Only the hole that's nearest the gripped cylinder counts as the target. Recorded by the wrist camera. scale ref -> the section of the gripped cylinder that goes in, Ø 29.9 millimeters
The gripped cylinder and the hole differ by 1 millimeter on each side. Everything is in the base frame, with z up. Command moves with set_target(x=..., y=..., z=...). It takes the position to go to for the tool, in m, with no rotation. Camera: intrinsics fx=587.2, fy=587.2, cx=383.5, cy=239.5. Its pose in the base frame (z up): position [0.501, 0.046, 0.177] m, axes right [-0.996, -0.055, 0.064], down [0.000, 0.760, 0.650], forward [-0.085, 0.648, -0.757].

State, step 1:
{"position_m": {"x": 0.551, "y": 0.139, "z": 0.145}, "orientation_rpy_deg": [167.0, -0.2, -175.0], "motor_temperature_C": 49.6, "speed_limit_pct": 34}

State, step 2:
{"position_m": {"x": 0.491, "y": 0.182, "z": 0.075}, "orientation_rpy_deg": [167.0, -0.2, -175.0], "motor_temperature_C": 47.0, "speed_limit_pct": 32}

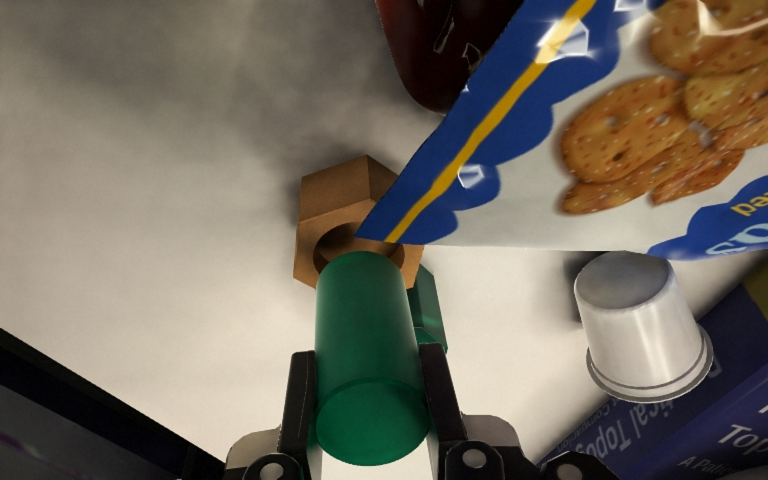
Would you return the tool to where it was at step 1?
set_target(x=0.551, y=0.139, z=0.145)
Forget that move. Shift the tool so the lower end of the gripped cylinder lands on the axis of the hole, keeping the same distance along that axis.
set_target(x=0.491, y=0.178, z=0.075)
